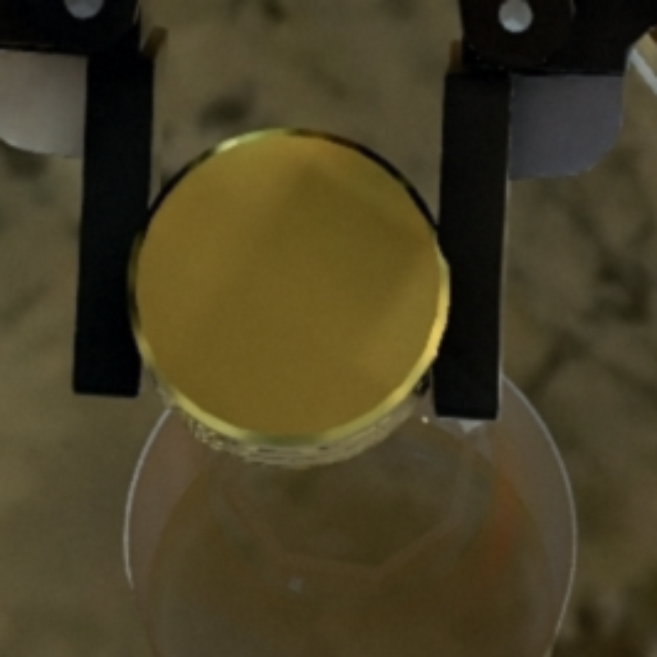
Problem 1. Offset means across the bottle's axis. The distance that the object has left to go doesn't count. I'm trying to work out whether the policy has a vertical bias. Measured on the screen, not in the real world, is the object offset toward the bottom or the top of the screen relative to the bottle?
Top
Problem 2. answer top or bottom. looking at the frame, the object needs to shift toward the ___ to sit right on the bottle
bottom
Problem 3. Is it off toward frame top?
Yes
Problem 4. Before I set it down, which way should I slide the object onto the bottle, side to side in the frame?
Right
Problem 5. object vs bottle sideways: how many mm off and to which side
6.3 mm, left
